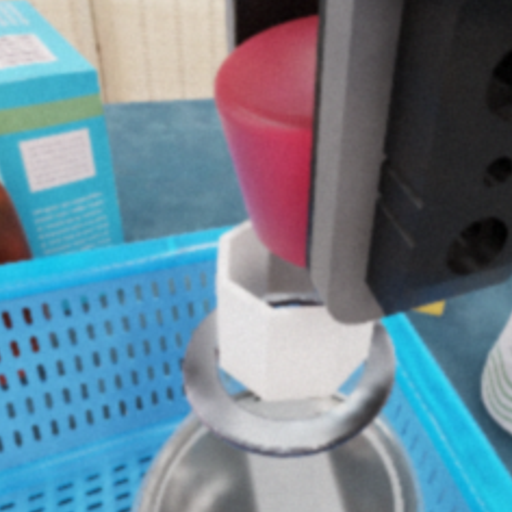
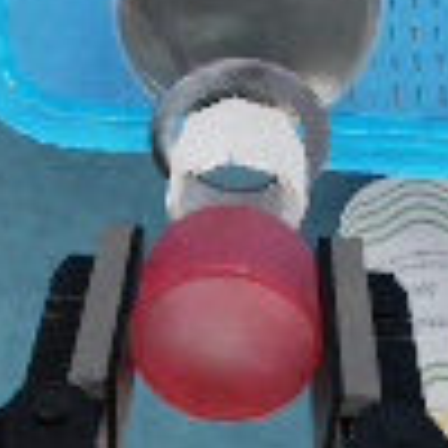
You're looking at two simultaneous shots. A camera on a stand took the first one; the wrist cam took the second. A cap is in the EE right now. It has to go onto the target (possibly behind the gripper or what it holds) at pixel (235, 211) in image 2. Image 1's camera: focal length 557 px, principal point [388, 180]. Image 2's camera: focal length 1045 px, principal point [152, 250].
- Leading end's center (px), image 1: [355, 192]
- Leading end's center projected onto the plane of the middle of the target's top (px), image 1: [348, 246]
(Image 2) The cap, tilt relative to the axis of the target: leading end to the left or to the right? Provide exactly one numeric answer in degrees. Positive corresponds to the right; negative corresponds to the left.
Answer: 1
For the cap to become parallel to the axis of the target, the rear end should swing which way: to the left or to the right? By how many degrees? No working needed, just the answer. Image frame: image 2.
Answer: Right, 1 degree
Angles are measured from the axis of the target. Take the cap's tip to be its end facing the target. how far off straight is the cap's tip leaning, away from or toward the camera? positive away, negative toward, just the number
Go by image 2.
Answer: +13°
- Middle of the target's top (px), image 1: [299, 255]
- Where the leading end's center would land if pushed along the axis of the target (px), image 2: [231, 244]
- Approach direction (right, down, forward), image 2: [0.09, -0.65, 0.75]
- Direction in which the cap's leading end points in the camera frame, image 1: [0.06, 0.77, 0.63]
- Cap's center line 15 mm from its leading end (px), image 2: [225, 329]
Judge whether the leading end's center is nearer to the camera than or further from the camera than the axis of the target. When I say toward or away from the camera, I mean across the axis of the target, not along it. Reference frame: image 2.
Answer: Further
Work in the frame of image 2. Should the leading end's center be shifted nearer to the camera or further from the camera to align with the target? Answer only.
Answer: Nearer
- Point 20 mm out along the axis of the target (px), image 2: [230, 290]
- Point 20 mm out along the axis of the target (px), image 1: [307, 134]
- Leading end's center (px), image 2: [229, 282]
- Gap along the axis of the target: 9.9 mm
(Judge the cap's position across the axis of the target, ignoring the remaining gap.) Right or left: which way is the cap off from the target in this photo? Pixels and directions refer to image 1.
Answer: It's off to the right.
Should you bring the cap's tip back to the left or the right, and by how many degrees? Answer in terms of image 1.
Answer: The left, 11°
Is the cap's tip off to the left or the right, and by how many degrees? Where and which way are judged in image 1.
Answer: The right, 11°
